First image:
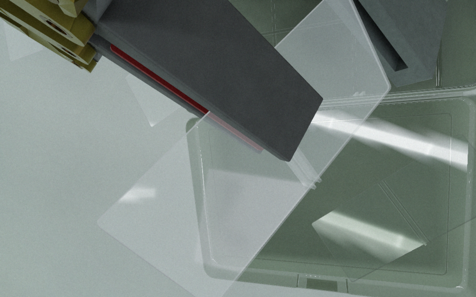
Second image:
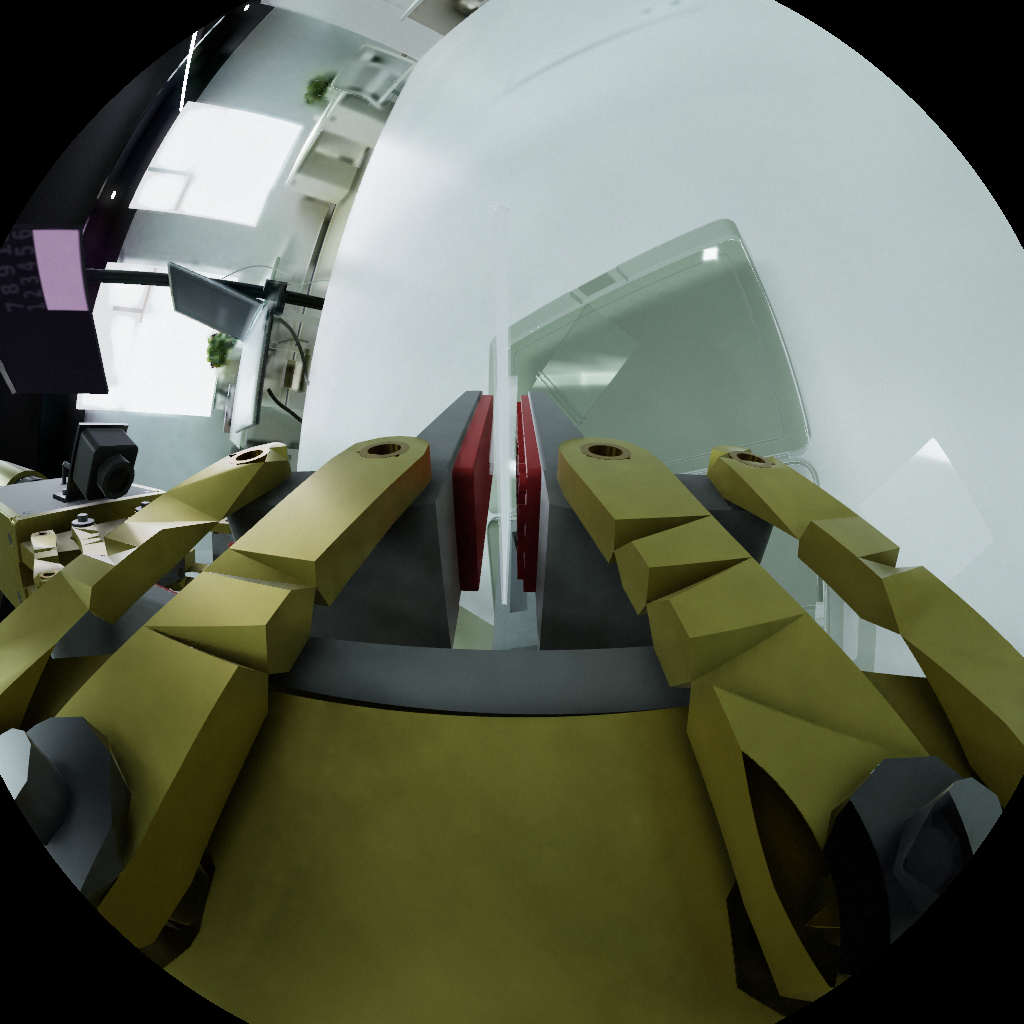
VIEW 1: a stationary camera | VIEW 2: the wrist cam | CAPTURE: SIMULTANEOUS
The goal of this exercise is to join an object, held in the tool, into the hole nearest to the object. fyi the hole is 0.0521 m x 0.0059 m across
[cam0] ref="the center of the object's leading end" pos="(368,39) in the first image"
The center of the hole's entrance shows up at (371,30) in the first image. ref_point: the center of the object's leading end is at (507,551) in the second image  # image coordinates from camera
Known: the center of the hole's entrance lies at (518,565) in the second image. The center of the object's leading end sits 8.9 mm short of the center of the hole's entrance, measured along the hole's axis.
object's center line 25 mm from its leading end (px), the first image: (331,80)
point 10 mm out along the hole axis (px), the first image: (365,48)
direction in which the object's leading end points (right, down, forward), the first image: [0.66, -0.71, 0.25]
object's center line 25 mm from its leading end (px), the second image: (506,499)
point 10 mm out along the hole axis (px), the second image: (513,544)
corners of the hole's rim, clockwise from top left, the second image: (512,532), (525,529), (527,610), (509,612)
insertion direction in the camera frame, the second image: [0.21, 0.87, 0.46]
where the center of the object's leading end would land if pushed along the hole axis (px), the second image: (512,570)
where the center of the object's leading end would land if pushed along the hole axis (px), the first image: (373,23)
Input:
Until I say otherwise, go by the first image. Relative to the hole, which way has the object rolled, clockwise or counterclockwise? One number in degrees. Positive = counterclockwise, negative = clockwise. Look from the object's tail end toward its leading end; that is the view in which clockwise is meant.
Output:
-2.7
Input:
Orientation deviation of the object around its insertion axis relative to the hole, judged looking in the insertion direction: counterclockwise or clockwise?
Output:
clockwise
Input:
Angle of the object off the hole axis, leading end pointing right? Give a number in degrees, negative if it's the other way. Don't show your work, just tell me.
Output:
18.6
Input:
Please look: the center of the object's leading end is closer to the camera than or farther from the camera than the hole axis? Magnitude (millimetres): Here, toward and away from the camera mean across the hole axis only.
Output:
3.6 mm closer
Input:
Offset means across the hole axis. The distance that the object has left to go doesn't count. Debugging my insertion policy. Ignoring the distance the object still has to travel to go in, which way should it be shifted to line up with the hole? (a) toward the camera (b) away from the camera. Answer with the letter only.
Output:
b
